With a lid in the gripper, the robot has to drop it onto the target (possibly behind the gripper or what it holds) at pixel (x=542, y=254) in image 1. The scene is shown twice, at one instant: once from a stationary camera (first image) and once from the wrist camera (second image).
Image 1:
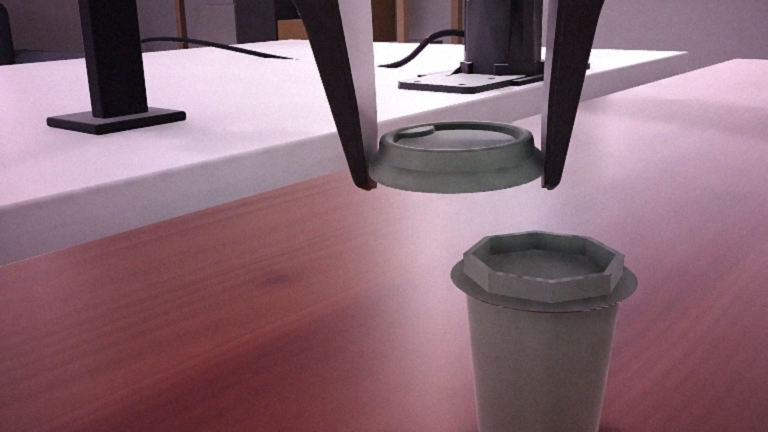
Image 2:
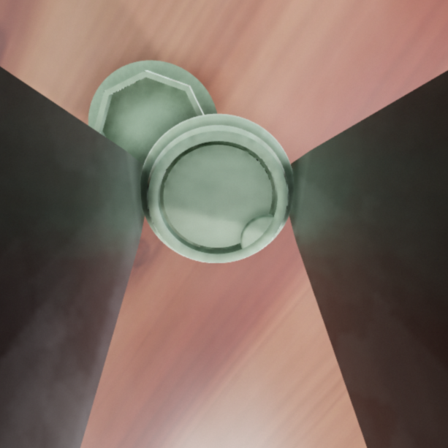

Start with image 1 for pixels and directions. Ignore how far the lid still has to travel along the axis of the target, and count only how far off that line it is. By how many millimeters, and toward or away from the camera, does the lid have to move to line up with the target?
11.4 mm toward the camera.
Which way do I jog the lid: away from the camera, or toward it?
toward
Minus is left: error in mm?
-17.3 mm
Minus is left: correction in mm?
17.3 mm
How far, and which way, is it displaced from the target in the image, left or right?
17.3 mm left
